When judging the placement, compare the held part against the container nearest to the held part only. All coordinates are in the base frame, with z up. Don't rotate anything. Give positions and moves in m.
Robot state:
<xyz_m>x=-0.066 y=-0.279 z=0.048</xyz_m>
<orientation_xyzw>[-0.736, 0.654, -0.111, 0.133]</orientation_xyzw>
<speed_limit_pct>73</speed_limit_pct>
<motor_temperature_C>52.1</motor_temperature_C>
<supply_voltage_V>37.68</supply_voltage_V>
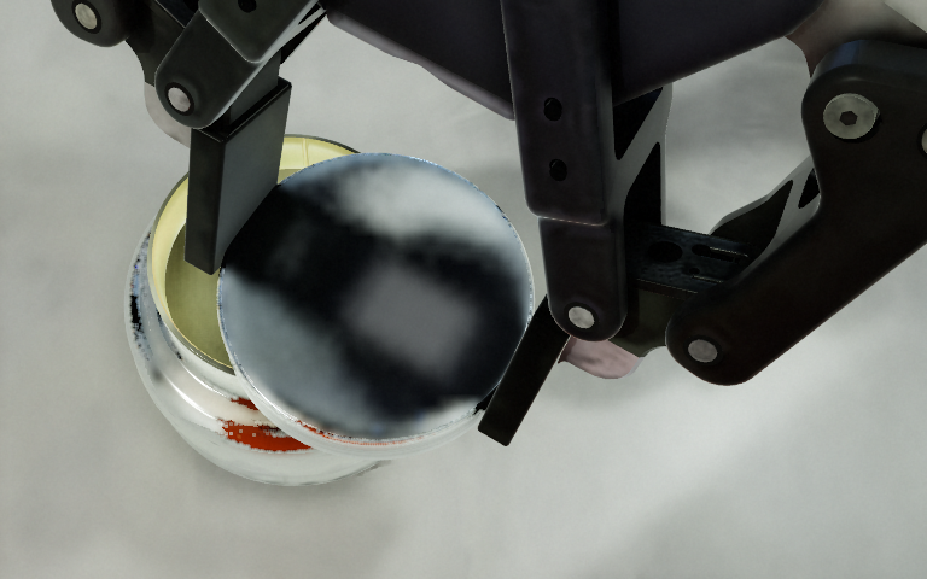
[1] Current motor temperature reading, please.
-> 52.1 C
